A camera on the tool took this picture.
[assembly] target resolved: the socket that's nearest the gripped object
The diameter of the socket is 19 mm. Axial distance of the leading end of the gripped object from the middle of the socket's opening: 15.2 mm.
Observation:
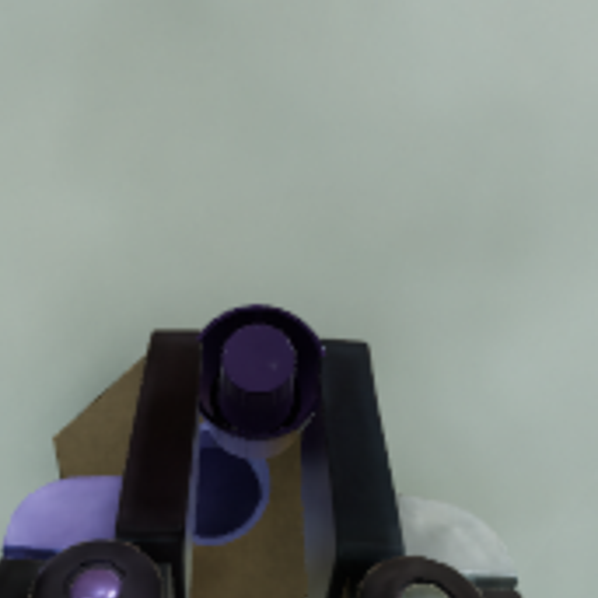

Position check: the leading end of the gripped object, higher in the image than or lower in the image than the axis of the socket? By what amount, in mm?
higher, 9.3 mm
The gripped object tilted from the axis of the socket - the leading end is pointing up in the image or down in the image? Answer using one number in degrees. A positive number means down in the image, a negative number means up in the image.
1
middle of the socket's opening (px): (209, 483)
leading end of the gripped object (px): (254, 411)
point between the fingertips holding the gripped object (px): (252, 389)
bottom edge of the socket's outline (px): (208, 537)
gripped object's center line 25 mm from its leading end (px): (257, 365)
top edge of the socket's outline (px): (209, 430)
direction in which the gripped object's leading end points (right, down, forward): [0.04, 0.27, 0.96]
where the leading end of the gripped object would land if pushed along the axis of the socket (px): (253, 431)
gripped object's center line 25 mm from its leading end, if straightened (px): (256, 367)
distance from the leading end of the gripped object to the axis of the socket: 12.3 mm
